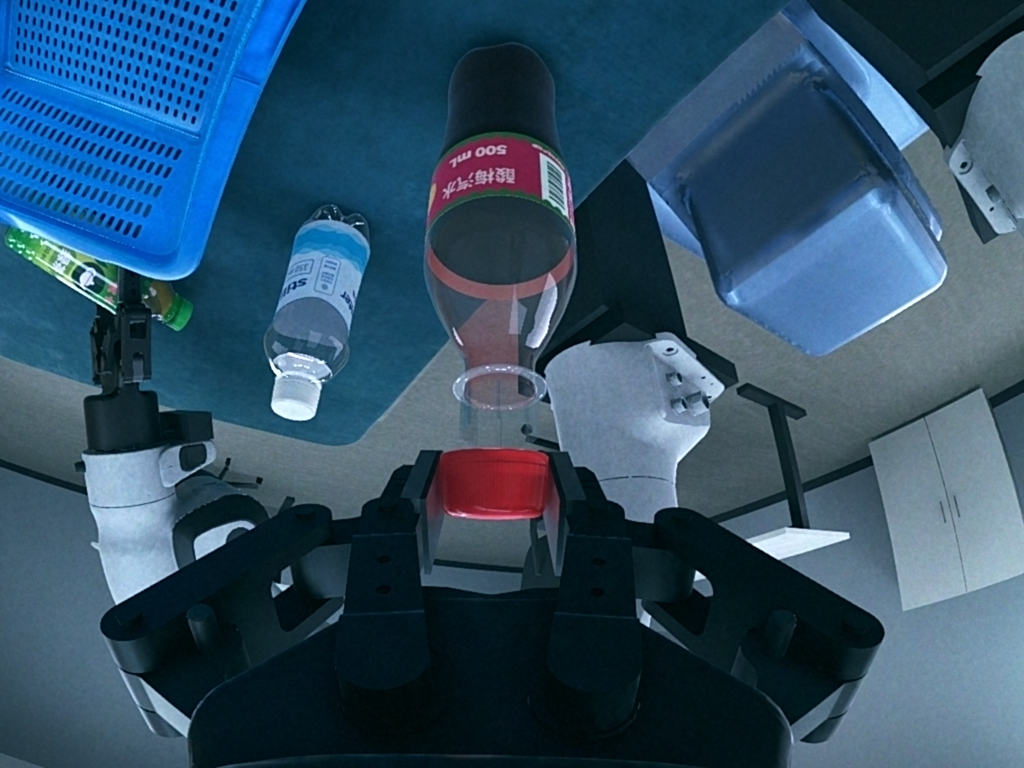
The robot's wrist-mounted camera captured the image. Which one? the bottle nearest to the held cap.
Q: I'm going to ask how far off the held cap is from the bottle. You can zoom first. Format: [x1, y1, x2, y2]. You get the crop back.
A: [410, 320, 630, 540]
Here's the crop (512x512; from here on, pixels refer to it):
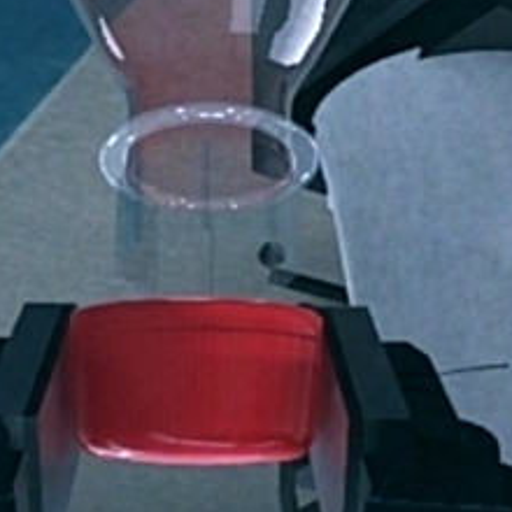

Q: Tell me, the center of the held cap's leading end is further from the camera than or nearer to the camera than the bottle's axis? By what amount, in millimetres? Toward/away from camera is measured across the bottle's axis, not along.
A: 11.8 mm nearer

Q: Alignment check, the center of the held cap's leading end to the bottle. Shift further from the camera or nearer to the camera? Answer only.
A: Further

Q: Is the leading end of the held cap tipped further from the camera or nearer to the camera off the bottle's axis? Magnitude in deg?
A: 13° nearer

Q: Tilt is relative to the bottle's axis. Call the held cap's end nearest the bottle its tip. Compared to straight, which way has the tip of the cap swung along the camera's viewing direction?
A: Toward the camera
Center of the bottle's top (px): (209, 270)
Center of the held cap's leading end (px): (196, 317)
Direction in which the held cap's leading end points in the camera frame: [0.00, -0.96, 0.28]
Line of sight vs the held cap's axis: 82°
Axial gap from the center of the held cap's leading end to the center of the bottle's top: 11.6 mm
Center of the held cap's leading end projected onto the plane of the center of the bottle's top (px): (196, 234)
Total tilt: 13°
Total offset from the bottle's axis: 11.9 mm
